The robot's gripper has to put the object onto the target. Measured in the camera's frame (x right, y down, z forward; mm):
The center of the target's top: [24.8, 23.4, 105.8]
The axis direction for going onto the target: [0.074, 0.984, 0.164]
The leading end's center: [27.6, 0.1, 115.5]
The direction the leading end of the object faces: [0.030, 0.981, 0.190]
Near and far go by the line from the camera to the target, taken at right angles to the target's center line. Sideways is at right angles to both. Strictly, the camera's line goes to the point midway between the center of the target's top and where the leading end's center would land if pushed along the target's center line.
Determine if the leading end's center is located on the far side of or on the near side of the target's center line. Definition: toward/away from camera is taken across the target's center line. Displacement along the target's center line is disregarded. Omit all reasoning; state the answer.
Far side
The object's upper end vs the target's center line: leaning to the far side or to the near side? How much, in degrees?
Near side, 1°
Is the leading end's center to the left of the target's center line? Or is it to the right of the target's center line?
Right
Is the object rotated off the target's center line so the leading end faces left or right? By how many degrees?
Left, 3°
